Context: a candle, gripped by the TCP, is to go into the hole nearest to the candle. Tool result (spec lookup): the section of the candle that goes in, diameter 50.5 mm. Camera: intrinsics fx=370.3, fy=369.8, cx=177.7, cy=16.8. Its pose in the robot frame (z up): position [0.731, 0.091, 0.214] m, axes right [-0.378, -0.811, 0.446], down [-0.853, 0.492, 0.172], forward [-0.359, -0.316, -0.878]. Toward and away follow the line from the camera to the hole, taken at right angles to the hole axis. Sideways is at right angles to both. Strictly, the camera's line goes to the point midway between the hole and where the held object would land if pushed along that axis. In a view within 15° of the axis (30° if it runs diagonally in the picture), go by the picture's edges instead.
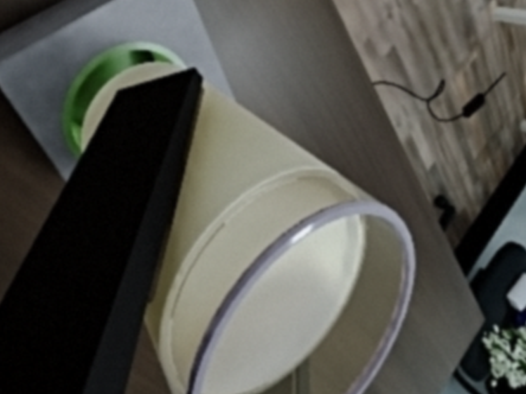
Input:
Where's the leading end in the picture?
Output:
(147, 124)
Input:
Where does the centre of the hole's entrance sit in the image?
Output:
(133, 109)
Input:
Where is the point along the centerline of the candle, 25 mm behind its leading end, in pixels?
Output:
(176, 160)
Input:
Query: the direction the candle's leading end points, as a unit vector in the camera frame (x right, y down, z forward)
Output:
[-0.43, -0.19, 0.89]
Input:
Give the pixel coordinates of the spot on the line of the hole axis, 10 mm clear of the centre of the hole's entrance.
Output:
(142, 119)
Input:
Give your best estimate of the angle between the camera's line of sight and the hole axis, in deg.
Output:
31
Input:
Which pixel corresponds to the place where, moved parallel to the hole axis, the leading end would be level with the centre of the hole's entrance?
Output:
(130, 105)
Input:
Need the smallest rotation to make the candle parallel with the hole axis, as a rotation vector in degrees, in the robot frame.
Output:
[1, 0, 0]
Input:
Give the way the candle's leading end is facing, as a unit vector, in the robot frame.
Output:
[0.00, -0.03, -1.00]
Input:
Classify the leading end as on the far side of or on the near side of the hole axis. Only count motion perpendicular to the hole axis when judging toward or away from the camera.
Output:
near side
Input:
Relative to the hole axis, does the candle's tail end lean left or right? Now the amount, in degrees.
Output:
1° left
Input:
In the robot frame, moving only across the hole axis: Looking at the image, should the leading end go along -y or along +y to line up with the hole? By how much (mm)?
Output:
0 mm
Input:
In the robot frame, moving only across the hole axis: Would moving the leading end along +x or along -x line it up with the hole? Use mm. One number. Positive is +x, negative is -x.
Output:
-2
